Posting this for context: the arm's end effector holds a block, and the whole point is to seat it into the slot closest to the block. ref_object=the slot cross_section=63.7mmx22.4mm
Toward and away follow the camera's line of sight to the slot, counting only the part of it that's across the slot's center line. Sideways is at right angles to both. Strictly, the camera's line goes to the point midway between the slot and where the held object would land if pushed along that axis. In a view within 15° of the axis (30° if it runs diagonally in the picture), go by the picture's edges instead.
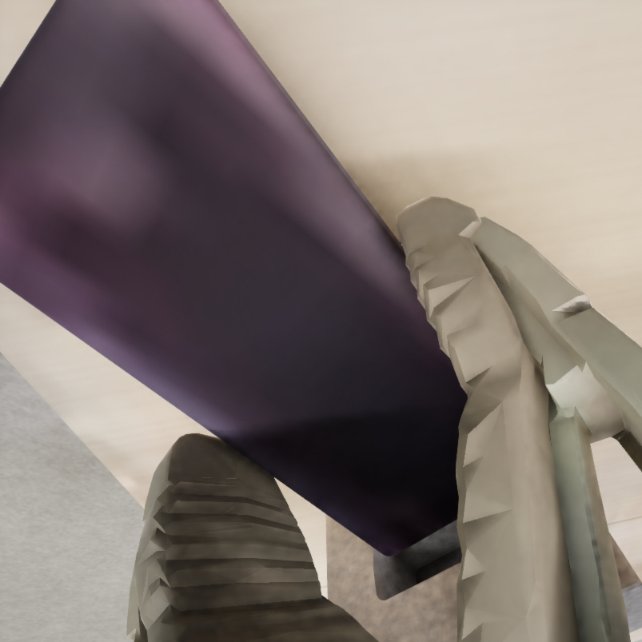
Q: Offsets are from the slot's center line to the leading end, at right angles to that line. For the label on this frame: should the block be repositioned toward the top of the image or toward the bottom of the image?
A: Bottom
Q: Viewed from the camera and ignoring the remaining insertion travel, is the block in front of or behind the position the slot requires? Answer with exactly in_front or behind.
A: in_front
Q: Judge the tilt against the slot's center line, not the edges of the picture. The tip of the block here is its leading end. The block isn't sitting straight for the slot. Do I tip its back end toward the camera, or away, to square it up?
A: Toward
